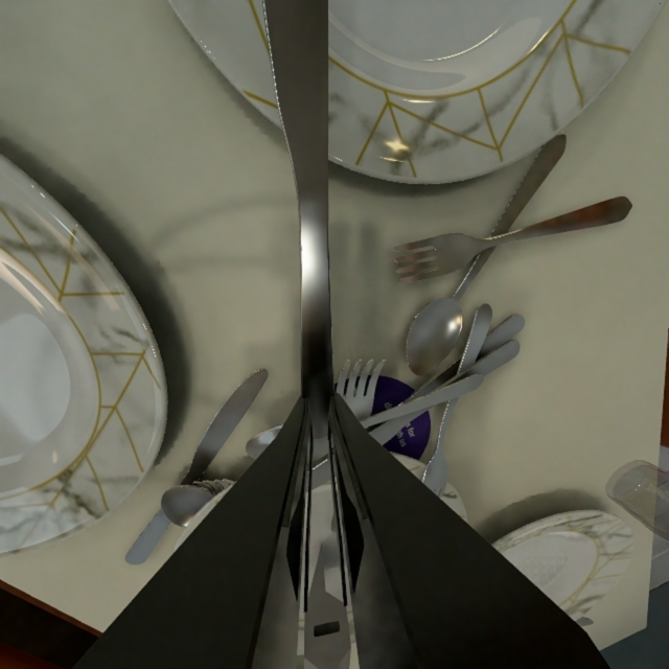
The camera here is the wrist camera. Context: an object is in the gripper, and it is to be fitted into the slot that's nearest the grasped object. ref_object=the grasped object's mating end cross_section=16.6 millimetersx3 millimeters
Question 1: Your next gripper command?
Tilt the object's rear end 5° away from the camera, pivoting on its leading end. Move the object 6.1 mm right and 5.5 mm toward the camera. Then push it straight in.
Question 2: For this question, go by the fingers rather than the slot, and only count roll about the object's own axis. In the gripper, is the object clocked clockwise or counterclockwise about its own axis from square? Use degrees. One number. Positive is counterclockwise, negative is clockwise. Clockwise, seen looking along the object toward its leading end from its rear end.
2
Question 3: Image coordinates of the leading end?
(319, 436)
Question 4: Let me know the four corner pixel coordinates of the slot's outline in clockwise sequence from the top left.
(313, 625), (339, 620), (340, 631), (313, 637)
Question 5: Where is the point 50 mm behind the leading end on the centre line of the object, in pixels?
(316, 347)
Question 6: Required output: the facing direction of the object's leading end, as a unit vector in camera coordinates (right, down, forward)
[0.00, 0.94, 0.35]
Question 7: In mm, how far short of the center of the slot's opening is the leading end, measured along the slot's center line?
156.4 mm
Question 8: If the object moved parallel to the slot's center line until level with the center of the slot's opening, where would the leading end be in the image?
(318, 616)
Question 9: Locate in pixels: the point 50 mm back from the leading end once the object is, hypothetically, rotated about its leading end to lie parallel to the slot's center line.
(319, 344)
